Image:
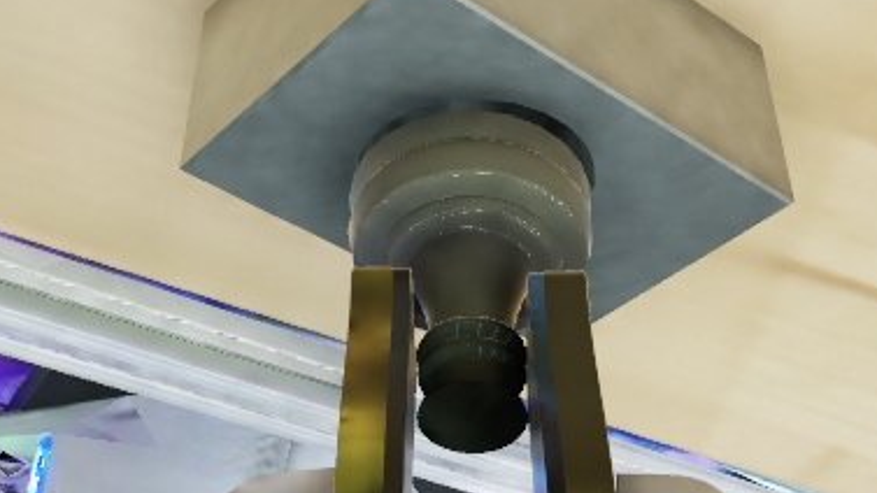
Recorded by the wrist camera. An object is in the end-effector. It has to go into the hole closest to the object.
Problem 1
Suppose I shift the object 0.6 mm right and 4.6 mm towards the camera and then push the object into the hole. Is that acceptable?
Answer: No. That move goes the wrong way. Tilt the object's tail end 8.8° away from the camera, pivoting on its leading end. Move the object 0.6 mm right and 4.6 mm away from the camera. Then push it straight in.
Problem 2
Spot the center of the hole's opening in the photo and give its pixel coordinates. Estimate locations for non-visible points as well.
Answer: (474, 180)
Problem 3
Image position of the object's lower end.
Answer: (469, 203)
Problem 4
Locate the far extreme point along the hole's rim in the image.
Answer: (475, 252)
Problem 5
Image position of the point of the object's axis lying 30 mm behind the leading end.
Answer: (472, 386)
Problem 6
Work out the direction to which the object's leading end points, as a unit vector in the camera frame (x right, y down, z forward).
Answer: [0.01, -0.61, 0.79]
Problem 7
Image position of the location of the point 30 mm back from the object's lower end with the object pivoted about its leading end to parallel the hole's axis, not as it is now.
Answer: (473, 410)
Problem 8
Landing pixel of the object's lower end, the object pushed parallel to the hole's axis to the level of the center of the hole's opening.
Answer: (468, 158)
